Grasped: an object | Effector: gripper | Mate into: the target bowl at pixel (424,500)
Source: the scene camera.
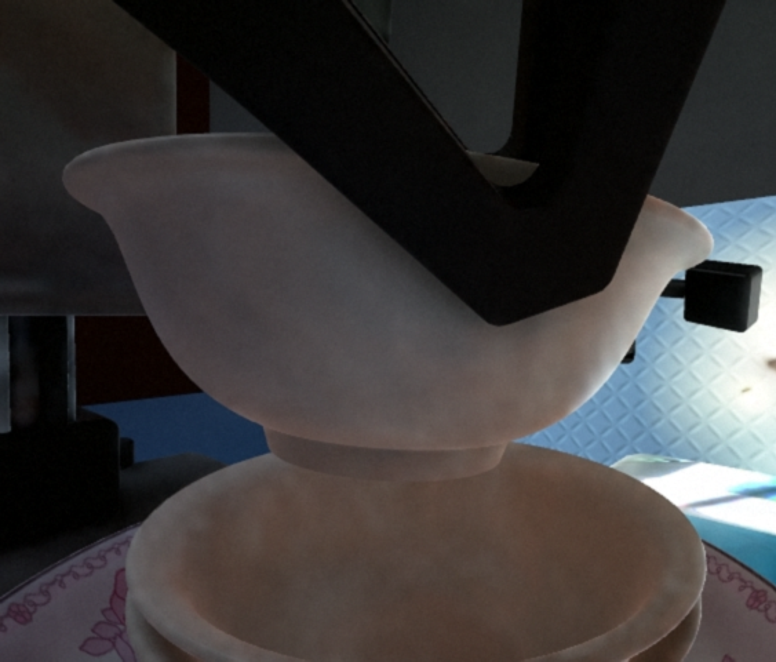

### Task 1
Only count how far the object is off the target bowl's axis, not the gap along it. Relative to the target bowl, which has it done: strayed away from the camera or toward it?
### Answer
toward
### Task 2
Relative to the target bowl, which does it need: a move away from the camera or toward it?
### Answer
away
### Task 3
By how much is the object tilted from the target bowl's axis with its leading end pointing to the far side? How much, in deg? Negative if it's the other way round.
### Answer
-1
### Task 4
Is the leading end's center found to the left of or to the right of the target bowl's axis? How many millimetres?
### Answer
8 mm left
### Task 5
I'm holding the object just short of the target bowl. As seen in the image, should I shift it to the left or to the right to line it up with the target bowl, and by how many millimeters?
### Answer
To the right, 8 mm
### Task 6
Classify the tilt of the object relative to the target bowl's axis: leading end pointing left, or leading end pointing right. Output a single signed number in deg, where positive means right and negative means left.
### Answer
-4
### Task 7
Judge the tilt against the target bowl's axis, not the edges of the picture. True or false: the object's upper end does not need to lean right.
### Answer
true
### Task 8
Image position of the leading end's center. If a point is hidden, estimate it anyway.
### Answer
[387, 444]
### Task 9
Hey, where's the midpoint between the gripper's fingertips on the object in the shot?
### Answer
[538, 288]
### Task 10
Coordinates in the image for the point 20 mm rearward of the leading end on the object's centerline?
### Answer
[395, 351]
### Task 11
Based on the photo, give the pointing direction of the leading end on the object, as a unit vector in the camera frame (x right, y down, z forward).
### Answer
[-0.09, 1.00, 0.01]
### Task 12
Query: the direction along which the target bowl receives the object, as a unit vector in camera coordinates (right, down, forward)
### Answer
[-0.01, 1.00, 0.03]
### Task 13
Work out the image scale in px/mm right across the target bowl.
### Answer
4.4
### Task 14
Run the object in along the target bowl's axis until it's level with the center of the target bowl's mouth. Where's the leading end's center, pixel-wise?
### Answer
[386, 513]
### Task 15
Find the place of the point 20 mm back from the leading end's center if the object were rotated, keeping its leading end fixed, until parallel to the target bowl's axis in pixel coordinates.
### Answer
[387, 350]
